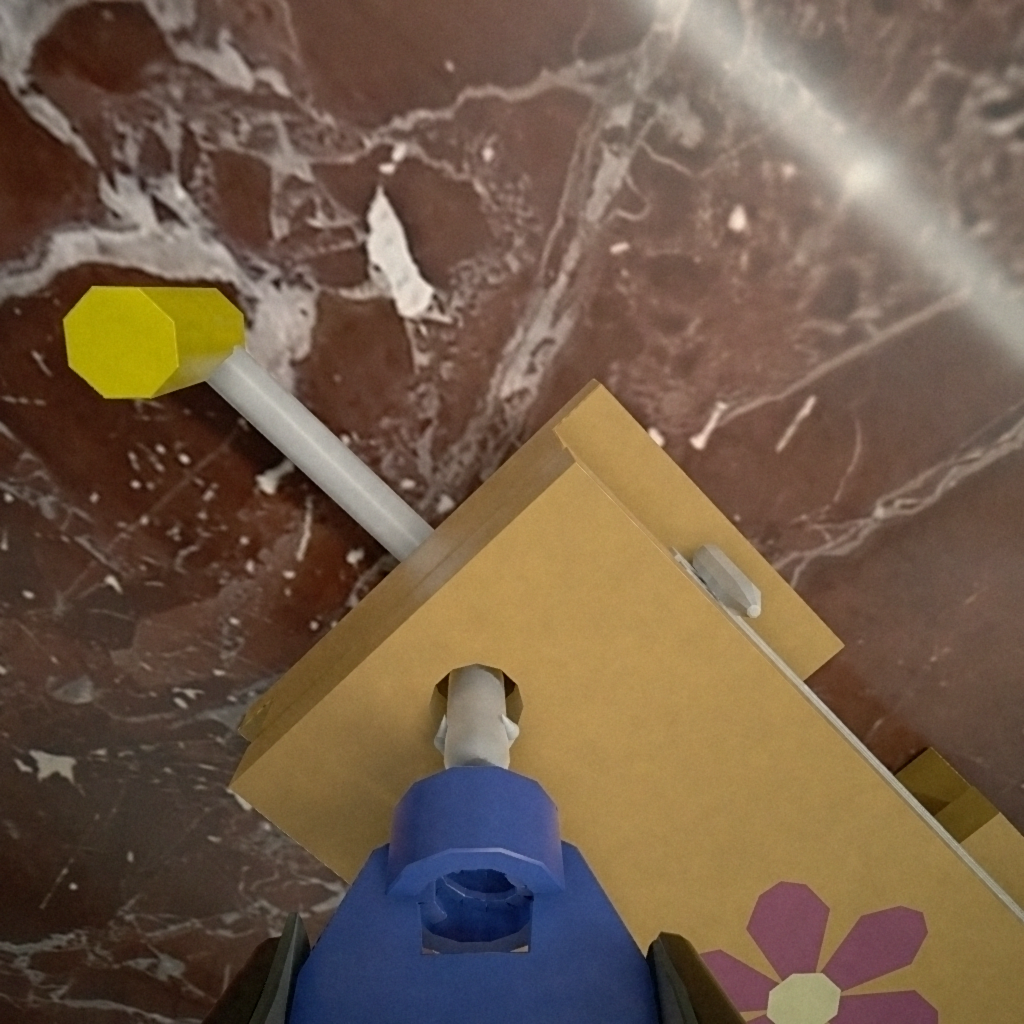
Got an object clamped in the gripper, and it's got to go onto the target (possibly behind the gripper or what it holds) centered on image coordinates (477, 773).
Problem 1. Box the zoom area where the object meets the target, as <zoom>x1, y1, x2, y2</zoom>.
<zoom>350, 664, 710, 1024</zoom>
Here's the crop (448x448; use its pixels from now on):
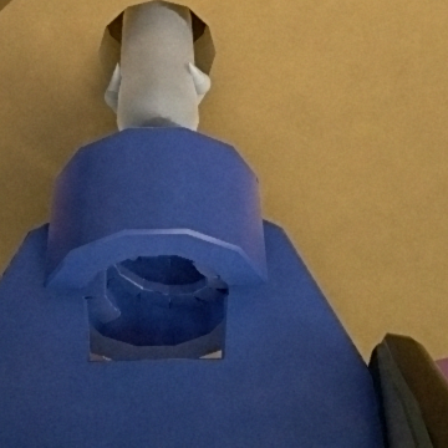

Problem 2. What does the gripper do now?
Tilt the object's back end 16° to the near side, pivoting on its leading end. Shift the object 2.6 mm to the near side. Then guide it straight on.
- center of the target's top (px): (158, 136)
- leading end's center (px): (156, 192)
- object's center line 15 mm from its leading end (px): (155, 330)
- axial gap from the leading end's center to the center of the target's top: 6.3 mm
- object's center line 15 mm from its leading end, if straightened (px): (157, 296)
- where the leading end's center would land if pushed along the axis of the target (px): (156, 157)
